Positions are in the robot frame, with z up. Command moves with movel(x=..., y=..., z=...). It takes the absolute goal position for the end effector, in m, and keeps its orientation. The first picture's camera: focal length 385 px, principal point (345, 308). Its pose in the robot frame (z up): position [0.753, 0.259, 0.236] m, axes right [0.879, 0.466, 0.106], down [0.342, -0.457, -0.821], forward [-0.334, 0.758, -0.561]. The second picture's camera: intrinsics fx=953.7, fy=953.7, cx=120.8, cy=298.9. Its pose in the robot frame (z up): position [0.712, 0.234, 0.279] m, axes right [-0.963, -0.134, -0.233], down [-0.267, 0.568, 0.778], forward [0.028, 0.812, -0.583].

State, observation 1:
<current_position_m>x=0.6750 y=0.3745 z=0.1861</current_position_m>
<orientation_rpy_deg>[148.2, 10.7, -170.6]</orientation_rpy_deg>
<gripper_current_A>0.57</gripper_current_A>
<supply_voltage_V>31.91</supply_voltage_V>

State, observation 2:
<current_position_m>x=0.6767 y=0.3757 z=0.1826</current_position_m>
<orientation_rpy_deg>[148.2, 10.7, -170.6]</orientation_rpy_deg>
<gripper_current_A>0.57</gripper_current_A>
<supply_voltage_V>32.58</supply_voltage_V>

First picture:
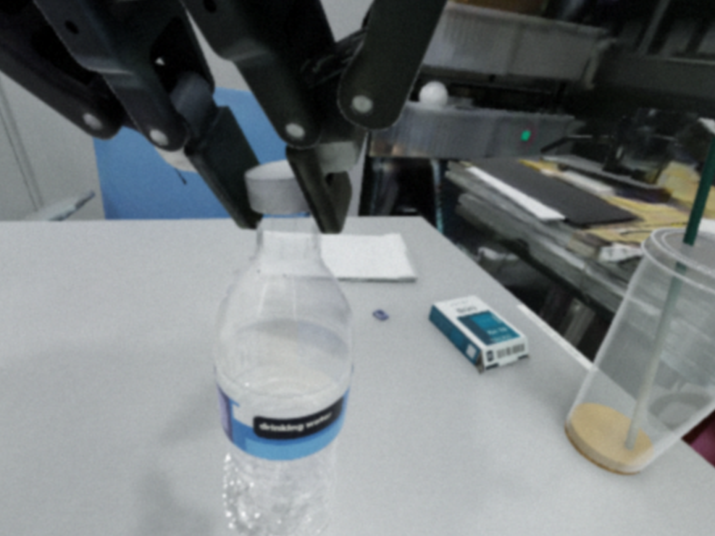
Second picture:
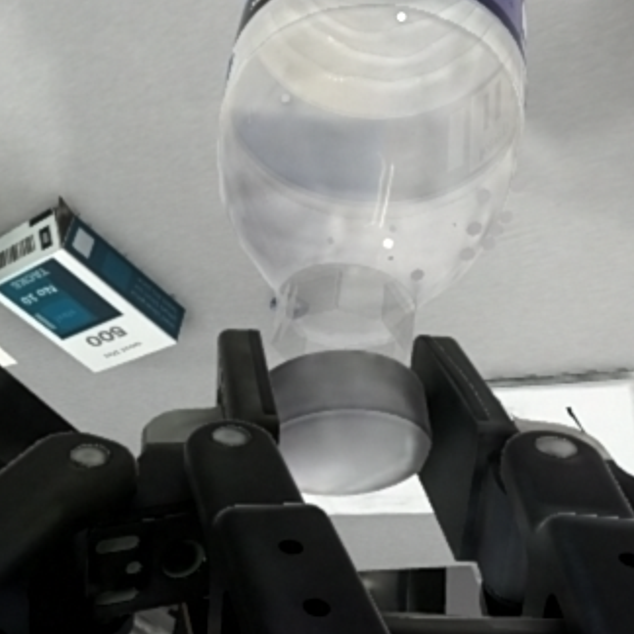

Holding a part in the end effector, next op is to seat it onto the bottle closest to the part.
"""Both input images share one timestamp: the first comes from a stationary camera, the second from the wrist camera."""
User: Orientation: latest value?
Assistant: [148.2, 10.7, -170.6]

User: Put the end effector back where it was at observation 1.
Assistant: movel(x=0.6750, y=0.3745, z=0.1861)

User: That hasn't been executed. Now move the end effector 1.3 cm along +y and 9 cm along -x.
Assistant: movel(x=0.5867, y=0.3887, z=0.1826)
